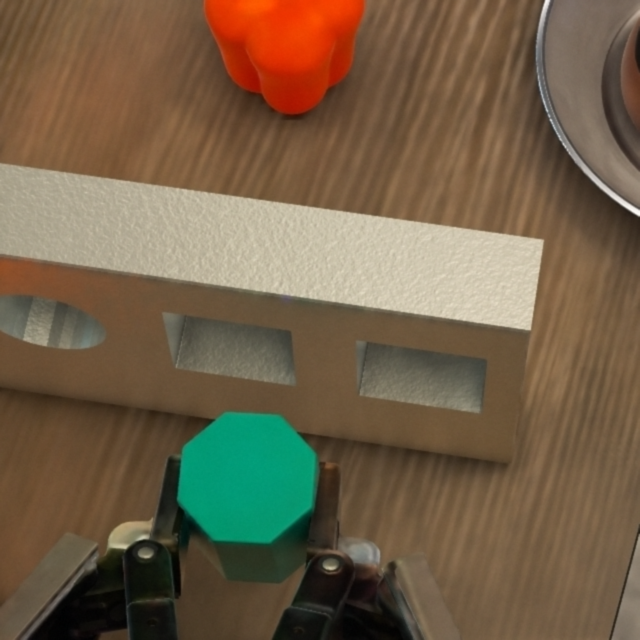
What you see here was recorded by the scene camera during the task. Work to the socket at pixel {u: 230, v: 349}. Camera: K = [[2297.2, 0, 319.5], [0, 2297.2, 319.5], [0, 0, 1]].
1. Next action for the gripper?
Swing the held block's rear end 5° to the left, pivoting on its leading end. Move the held block 12.8 mm to the left and 16.3 mm away from the viewer. Then guide it straight in.

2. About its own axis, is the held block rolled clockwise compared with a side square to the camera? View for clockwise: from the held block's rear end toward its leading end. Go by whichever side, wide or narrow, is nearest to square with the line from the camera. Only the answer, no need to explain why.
No

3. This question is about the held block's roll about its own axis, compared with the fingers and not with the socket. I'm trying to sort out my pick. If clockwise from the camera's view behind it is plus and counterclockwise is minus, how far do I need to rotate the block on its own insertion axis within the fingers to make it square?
2°

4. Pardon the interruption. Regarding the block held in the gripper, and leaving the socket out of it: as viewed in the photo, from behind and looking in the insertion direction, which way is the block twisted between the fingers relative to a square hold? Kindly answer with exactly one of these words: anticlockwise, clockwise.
anticlockwise

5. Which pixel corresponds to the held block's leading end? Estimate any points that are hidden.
(259, 436)

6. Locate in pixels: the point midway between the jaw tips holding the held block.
(256, 482)

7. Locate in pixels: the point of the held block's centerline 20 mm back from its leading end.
(252, 505)

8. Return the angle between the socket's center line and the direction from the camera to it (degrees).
68

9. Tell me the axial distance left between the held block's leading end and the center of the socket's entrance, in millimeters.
30.8

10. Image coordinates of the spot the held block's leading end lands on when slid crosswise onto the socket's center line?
(211, 447)

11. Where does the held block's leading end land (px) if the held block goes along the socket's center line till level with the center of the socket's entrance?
(278, 337)

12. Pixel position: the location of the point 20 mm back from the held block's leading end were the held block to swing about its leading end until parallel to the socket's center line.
(246, 503)
